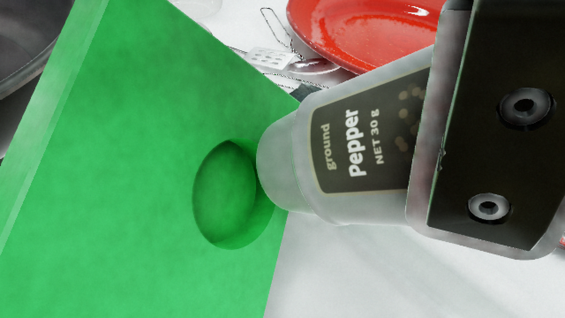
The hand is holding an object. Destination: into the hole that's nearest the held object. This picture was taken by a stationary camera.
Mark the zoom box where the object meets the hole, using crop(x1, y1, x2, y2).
crop(160, 0, 470, 310)
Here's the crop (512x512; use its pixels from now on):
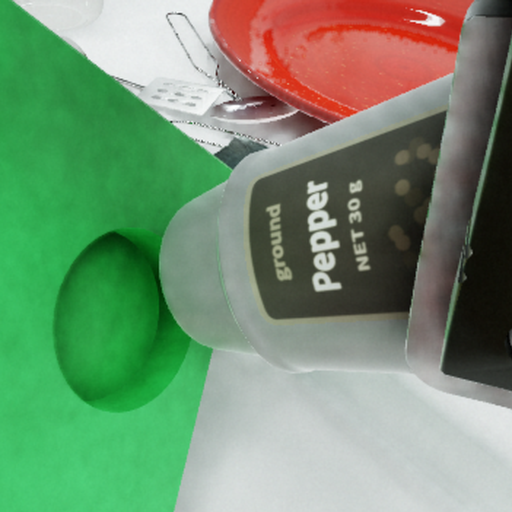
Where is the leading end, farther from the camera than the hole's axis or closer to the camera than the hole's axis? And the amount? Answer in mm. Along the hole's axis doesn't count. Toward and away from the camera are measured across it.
7.8 mm farther
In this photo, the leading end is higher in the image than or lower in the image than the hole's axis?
higher
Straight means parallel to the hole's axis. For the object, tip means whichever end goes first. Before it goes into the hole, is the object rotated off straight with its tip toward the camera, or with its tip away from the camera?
It's rotated with its tip toward the camera.
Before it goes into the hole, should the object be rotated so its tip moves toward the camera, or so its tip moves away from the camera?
It should be rotated so its tip moves away from the camera.
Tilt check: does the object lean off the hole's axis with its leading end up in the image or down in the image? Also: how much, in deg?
10.6° down
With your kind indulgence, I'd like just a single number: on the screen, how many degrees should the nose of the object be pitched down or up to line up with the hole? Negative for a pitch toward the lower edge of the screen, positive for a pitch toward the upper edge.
+10.6°
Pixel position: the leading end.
(198, 275)
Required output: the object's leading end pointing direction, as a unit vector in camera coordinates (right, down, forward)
[-0.77, 0.15, 0.62]
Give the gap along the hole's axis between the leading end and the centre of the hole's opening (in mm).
9.5
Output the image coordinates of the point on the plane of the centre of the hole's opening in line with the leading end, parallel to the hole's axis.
(165, 274)
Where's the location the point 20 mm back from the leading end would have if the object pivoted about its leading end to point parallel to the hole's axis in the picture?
(284, 280)
